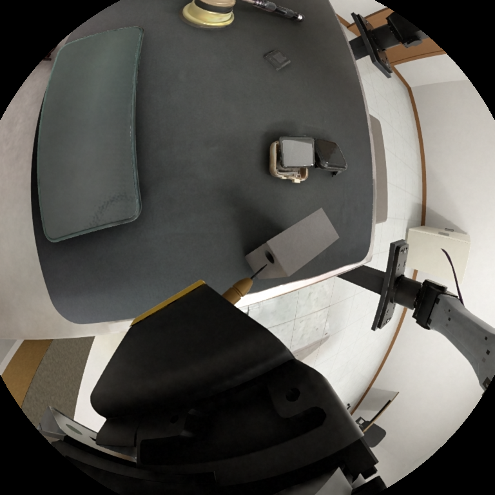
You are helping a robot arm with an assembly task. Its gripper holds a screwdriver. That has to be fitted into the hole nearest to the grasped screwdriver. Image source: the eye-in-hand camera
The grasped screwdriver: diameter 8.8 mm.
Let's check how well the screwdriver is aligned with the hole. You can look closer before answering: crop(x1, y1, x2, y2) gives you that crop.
crop(210, 230, 310, 330)
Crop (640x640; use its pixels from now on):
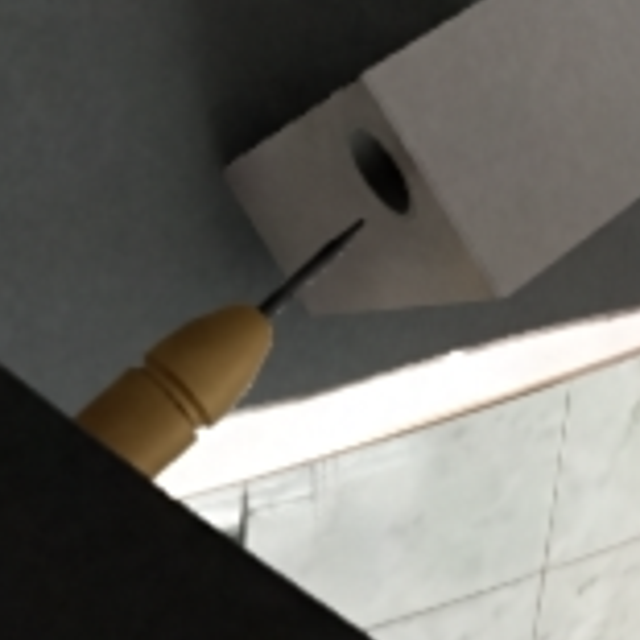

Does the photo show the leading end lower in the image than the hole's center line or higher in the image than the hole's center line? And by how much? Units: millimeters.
3 mm lower

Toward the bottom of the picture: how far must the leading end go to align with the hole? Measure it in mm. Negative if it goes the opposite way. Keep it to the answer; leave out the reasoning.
-3

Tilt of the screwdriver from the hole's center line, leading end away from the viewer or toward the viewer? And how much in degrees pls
5 deg away

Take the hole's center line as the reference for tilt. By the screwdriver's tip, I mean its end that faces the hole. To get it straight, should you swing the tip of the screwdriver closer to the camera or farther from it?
closer

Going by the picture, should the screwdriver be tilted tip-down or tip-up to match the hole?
tip-down

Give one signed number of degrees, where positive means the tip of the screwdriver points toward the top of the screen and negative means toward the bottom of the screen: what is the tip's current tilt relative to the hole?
9
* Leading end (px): [363, 220]
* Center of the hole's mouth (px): [378, 171]
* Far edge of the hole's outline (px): [364, 180]
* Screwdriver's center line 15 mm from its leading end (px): [248, 327]
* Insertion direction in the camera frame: [0.82, -0.49, 0.28]
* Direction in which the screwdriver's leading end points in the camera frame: [0.71, -0.59, 0.38]
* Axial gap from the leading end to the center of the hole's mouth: 5 mm
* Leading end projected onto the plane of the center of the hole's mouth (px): [404, 193]
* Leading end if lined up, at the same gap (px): [338, 197]
